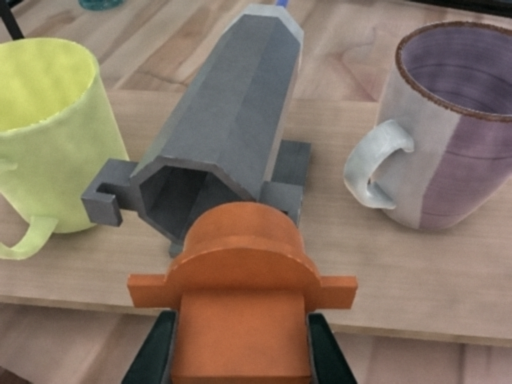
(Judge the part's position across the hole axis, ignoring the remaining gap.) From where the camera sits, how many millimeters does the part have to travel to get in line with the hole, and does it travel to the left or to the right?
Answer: 20.4 mm, to the left

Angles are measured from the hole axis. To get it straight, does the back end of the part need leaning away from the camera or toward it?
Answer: Away from the camera

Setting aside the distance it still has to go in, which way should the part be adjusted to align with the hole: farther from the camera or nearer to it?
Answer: Farther

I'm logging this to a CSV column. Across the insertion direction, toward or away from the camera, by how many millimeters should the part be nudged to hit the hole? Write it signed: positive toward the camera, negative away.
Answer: -11.6

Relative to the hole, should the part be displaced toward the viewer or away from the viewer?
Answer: Away from the viewer

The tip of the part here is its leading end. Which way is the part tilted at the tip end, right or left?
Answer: Left

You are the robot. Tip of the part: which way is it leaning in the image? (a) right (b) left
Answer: b

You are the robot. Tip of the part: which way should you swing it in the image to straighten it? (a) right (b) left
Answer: a
